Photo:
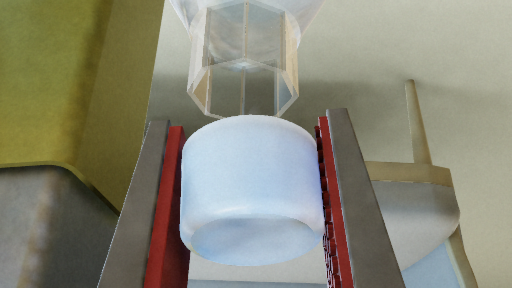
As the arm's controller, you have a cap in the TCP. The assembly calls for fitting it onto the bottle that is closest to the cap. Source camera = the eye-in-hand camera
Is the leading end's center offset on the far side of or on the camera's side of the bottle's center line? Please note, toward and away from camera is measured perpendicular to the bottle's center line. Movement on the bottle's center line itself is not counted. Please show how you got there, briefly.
Leading end at (249, 153), bottle at (243, 94)
Gap along the axis ≈ 12.5 mm
Pushed straight on, it lands at (251, 110)
Its miss has a component of 15.2 px away from the camera
Scale that way ≈ 2.38 px/mm
Offset = 15.2 / 2.38 = 6.4 mm
=> Far side
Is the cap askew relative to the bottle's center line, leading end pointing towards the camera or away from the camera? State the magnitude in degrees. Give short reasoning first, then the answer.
Leading end at (249, 153)
20 mm back along its center line: (252, 230)
If it were straight, that would be at (247, 233)
The difference has a component of 2.4 px towards the camera
At about 1.69 px/mm, that's 2.4 / 1.69 = 1.4 mm
Its back end leans asin(1.4 / 20) = 4° that way, so its leading end points away from the camera
=> Away, 4°
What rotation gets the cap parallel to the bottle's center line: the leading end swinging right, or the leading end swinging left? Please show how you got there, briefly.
Leading end at (249, 153)
20 mm back along its center line: (252, 230)
If it were straight, that would be at (247, 233)
The difference has a component of 5.3 px right
At about 4.63 px/mm, that's 5.3 / 4.63 = 1.1 mm
Its back end leans asin(1.1 / 20) = 3° that way, so its leading end points left
=> Right
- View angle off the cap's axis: 56°
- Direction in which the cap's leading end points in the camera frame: [-0.04, -0.82, 0.57]
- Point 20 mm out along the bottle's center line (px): (239, 168)
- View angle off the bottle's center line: 54°
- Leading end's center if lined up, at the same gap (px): (241, 139)
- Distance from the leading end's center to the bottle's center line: 6.7 mm
